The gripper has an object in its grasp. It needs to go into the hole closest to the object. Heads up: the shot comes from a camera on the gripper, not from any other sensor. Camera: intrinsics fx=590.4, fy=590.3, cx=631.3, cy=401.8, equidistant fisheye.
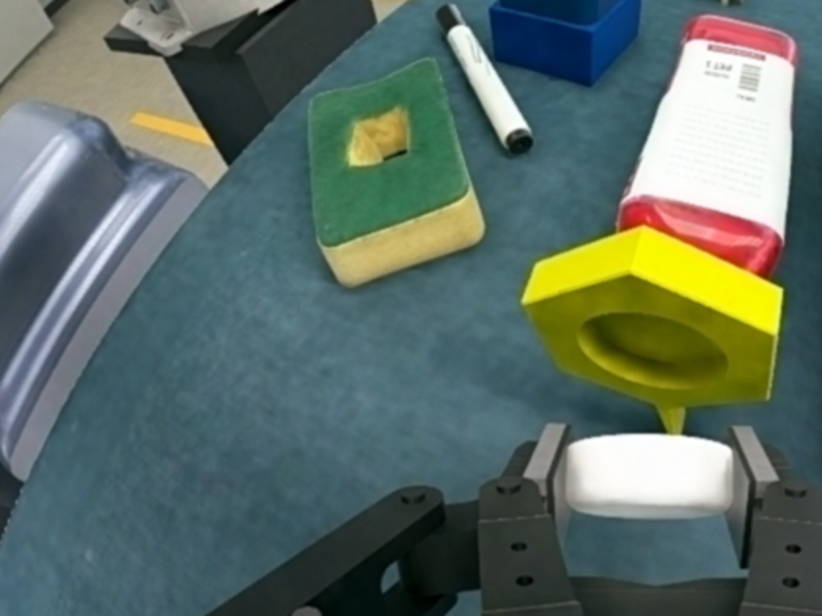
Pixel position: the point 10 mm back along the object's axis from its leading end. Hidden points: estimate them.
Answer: [649, 492]

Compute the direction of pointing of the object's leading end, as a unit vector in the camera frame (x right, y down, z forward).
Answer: [0.03, -0.96, 0.28]

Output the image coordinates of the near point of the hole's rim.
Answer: [659, 316]

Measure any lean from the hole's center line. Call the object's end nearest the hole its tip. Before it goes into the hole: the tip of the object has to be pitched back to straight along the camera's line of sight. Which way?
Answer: Away from the lens

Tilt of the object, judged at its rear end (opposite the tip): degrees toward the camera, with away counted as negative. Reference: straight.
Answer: -5°

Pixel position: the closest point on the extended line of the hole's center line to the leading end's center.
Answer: [628, 451]

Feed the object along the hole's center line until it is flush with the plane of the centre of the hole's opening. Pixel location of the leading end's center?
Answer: [672, 354]

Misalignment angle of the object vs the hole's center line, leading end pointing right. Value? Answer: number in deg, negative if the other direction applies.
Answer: -12

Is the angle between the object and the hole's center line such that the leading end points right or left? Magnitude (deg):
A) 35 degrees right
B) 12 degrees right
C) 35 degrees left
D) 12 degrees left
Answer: D

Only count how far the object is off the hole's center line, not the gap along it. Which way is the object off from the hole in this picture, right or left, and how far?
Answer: Right, 5 mm

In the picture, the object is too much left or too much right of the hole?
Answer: Too much right

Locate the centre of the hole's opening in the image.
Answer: [651, 354]

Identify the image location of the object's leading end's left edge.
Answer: [567, 449]

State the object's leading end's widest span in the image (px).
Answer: 166

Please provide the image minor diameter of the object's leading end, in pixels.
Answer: 33

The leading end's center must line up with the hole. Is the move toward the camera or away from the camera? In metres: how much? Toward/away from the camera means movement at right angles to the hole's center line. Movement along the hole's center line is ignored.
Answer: 0.003 m away

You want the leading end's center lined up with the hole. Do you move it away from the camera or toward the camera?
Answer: Away

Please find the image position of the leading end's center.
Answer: [649, 452]
